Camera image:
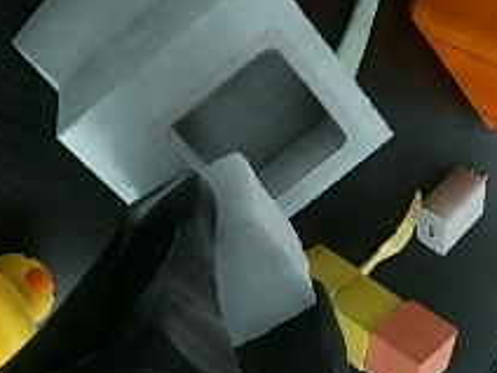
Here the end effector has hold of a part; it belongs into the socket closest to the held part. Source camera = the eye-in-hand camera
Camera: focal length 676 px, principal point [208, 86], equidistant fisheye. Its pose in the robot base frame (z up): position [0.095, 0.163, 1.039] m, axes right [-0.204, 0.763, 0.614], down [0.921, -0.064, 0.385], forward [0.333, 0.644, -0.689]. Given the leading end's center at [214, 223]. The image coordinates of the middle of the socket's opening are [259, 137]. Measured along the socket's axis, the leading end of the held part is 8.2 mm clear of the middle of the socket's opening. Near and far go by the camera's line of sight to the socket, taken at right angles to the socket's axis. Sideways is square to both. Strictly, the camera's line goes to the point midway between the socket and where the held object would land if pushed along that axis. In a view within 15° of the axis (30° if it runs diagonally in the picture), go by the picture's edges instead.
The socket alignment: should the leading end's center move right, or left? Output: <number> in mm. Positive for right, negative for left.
19.2
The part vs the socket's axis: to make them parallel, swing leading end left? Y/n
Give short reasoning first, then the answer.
Leading end at [214, 223]
20 mm back along its center line: [225, 273]
If it were straight, that would be at [230, 270]
The difference has a component of 6.3 px left
At about 4.35 px/mm, that's 6.3 / 4.35 = 1.4 mm
Its tail end leans asin(1.4 / 20) = 4° that way, so its leading end points right
Answer: yes
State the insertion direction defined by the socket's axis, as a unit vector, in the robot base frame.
[0.00, 0.47, -0.88]
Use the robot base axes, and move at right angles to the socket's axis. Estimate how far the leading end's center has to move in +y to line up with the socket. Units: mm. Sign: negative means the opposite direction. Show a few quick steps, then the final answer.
Move right ≈ 19.2 mm, along [-0.55, 0.74, 0.40]
Move away from the camera ≈ -13.0 mm, along [0.84, 0.48, 0.26]
y: 19.2 × 0.74 + -13.0 × 0.48 = 8.0 mm
Answer: 8.0
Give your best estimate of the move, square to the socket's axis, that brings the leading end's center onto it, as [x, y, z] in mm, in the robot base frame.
[-21.4, 7.8, 4.2]
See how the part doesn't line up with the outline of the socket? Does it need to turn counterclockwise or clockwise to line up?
counterclockwise
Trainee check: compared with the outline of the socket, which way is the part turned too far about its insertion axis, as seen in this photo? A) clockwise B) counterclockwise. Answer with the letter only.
A
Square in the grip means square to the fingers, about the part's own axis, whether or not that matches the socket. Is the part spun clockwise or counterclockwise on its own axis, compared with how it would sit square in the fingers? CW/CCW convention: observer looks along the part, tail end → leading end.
clockwise
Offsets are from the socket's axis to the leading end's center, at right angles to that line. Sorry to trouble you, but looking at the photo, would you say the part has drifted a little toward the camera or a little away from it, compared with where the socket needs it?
away
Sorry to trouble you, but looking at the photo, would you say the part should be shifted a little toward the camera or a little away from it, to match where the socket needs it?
toward
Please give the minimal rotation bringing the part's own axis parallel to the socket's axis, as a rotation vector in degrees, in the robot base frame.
[-3, -3, -2]
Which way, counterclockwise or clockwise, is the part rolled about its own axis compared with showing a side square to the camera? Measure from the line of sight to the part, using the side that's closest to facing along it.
counterclockwise
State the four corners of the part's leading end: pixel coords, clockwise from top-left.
[123, 209], [237, 144], [299, 234], [193, 291]
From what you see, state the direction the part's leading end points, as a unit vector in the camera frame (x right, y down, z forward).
[-0.12, -0.42, 0.90]
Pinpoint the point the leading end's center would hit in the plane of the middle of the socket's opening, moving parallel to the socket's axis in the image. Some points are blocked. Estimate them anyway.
[208, 206]
